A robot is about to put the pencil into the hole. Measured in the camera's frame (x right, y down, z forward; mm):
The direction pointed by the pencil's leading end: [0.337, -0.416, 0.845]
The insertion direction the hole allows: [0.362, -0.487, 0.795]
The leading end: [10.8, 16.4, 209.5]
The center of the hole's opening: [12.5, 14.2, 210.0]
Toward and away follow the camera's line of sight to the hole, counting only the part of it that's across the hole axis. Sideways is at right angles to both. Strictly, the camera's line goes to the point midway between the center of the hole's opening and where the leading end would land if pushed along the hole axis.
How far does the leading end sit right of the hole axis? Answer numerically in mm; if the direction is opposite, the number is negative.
-0.3

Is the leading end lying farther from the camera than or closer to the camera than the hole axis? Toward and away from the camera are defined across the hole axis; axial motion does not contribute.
farther

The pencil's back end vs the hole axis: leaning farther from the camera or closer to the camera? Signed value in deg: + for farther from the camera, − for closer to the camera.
-5
